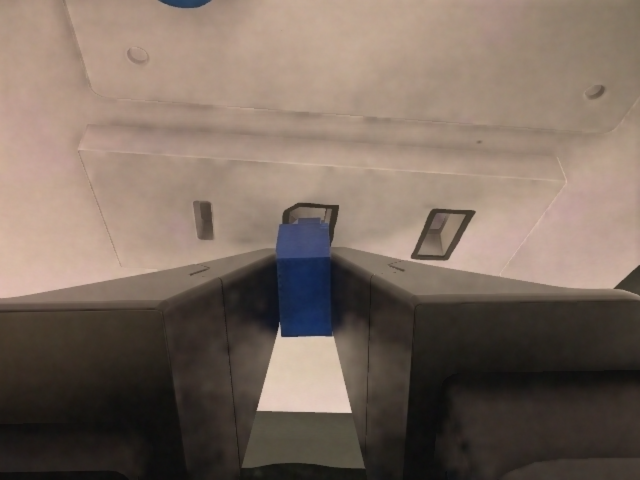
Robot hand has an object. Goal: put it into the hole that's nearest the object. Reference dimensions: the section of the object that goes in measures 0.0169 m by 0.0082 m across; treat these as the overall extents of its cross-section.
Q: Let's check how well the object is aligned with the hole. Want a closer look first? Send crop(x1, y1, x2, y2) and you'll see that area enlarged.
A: crop(170, 160, 420, 410)
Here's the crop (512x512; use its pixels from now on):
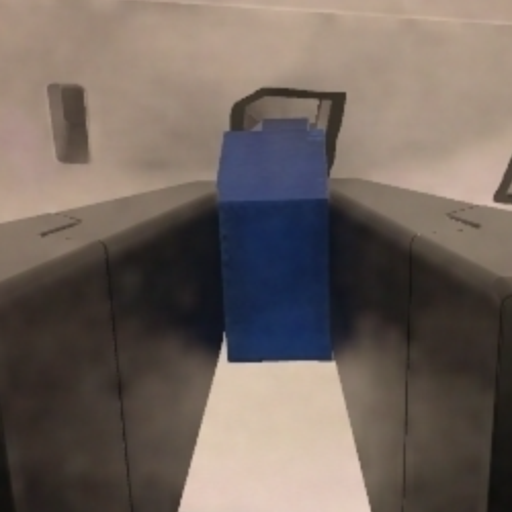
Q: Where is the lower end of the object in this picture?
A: [280, 176]
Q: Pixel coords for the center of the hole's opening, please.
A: [282, 143]
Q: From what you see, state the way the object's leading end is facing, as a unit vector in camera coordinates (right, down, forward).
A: [0.00, -0.44, 0.90]
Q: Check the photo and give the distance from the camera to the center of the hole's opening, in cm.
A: 14.3 cm
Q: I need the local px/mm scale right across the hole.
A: 7.5
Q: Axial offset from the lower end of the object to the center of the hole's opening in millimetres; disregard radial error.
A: 4 mm
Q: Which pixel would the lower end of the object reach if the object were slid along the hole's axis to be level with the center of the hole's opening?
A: [280, 151]
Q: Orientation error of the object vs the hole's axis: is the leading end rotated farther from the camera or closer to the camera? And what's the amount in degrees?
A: farther, 28°
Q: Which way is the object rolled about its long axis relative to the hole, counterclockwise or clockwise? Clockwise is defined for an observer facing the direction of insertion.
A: counterclockwise
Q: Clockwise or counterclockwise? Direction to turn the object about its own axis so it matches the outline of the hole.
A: clockwise
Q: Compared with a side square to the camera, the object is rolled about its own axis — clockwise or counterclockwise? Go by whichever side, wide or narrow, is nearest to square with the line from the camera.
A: counterclockwise
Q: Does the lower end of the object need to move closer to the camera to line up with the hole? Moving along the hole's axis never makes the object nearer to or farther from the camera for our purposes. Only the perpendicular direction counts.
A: yes
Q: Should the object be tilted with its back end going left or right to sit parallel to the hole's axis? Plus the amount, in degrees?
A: right, 1°
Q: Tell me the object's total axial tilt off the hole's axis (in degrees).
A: 28°
